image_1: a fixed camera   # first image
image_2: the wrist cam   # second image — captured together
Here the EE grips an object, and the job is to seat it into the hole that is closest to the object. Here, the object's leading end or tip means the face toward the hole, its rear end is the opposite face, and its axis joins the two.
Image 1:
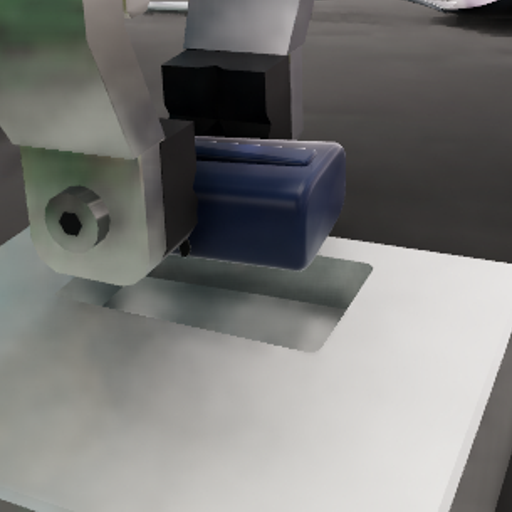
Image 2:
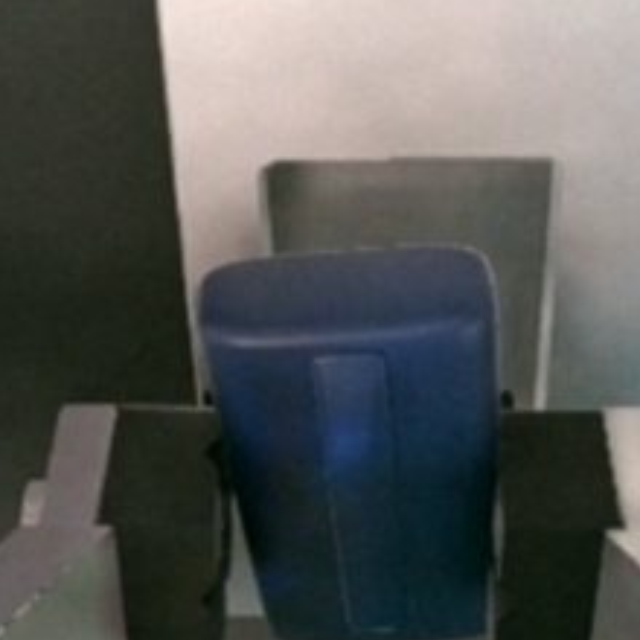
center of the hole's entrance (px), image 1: (214, 280)
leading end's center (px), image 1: (200, 230)
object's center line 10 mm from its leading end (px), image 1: (197, 167)
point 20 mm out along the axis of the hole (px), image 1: (207, 150)
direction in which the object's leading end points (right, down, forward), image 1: [0.07, 0.95, 0.29]
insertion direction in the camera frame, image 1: [0.08, 0.95, 0.29]
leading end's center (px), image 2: (361, 410)
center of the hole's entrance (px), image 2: (410, 340)
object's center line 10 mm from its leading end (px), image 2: (360, 483)
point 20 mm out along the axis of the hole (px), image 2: (412, 486)
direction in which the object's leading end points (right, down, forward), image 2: [0.05, -0.61, 0.79]
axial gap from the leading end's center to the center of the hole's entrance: 5 mm
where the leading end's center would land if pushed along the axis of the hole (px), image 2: (362, 373)
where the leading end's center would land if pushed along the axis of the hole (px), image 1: (202, 263)
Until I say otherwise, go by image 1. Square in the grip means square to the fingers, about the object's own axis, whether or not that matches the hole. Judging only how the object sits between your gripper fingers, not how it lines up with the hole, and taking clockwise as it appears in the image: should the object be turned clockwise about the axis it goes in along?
Yes
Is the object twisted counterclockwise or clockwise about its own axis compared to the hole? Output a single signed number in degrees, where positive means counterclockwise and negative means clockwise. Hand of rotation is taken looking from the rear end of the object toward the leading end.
4
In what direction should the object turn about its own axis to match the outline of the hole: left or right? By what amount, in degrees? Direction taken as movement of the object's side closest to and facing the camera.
left, 4°
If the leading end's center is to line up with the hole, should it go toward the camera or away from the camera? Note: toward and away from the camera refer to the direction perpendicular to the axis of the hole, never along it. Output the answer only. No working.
toward
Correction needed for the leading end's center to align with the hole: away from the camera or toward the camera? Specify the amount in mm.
toward, 6 mm
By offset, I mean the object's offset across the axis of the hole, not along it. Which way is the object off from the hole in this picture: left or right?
left
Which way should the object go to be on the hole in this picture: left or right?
right
